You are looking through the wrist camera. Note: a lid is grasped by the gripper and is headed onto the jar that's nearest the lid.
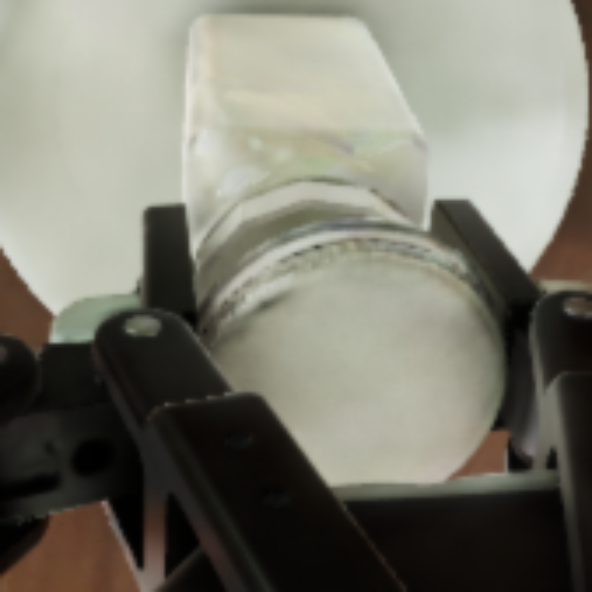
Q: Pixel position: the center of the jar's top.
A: (314, 311)

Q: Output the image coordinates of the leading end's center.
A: (342, 360)

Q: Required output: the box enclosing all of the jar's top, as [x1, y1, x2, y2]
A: [190, 200, 435, 410]

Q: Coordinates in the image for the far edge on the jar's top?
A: (332, 408)

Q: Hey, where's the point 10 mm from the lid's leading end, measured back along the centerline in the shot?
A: (354, 400)

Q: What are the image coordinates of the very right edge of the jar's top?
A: (435, 286)

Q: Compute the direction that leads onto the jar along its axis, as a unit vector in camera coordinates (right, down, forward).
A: [0.05, -0.34, 0.94]

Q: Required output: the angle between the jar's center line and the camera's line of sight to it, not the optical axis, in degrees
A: 32 degrees

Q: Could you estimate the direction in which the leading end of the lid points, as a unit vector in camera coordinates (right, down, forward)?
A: [0.00, -0.32, 0.95]

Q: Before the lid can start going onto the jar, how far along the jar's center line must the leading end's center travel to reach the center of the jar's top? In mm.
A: 17.4 mm

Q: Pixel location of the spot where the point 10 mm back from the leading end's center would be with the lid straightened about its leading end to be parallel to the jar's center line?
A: (350, 402)

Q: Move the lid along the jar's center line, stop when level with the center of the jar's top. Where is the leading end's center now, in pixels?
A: (329, 296)

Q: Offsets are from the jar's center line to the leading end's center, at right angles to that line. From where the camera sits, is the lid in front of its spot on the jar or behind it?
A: in front

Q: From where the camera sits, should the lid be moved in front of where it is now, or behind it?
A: behind

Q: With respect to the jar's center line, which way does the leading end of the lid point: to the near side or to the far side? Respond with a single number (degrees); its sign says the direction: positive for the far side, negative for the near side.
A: 1

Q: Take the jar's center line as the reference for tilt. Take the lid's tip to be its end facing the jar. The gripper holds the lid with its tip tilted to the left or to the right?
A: The tip is tilted to the left.
